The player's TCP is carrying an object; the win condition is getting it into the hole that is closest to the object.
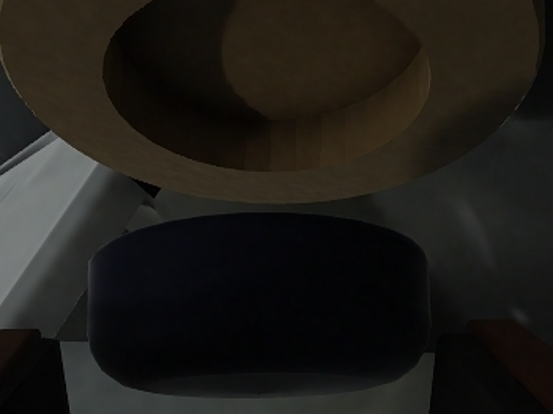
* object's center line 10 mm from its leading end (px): x=258, y=364
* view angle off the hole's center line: 57°
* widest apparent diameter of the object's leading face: 338 px
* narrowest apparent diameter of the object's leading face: 97 px
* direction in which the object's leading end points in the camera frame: [-0.02, -0.99, 0.12]
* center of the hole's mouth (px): x=265, y=96
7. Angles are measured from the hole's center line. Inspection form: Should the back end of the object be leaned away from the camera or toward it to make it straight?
The back end should be leaned 3° toward the camera.
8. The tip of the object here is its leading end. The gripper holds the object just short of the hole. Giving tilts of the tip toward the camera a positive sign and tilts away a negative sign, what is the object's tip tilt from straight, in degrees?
+3°
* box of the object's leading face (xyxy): [88, 207, 425, 305]
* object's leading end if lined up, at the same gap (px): x=258, y=274
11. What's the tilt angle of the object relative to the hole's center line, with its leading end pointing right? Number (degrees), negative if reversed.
-3
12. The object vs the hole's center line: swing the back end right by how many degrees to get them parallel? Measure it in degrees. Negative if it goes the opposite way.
-3
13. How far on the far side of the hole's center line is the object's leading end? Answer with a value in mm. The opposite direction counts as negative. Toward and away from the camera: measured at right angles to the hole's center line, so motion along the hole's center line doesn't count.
-1.9
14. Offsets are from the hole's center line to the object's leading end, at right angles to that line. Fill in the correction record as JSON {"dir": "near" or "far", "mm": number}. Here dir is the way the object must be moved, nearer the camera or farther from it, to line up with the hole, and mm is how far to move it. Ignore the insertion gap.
{"dir": "far", "mm": 1.9}
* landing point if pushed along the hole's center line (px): x=264, y=86
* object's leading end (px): x=256, y=268
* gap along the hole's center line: 20.6 mm
